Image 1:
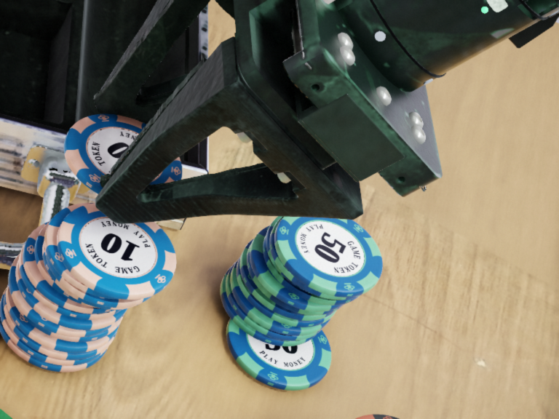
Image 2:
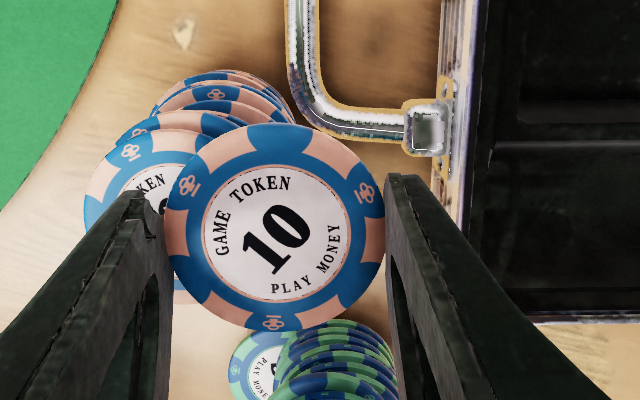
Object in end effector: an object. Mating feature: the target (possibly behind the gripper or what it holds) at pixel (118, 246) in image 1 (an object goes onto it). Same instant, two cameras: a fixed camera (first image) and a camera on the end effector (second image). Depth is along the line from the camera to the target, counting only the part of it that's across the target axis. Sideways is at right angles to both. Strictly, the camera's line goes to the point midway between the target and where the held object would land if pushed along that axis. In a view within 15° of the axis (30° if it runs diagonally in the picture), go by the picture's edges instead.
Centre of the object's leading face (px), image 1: [122, 162]
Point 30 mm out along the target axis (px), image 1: [147, 183]
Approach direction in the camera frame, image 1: [-0.36, 0.67, 0.65]
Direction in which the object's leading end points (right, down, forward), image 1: [-0.36, 0.69, 0.63]
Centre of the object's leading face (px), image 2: [277, 229]
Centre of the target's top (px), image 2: [176, 223]
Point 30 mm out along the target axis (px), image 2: [128, 292]
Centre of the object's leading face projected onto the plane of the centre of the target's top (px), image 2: [282, 202]
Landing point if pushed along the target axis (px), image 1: [107, 194]

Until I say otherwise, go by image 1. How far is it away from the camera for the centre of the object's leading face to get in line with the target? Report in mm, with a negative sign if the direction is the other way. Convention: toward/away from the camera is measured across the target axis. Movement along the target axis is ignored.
-20.8

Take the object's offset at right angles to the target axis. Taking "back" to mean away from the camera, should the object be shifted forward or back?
forward

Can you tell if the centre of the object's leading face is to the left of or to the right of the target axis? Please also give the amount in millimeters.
10.3 mm left

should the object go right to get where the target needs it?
yes

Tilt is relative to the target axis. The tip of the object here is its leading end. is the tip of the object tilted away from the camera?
no

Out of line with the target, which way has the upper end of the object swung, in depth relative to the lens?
Away from the lens
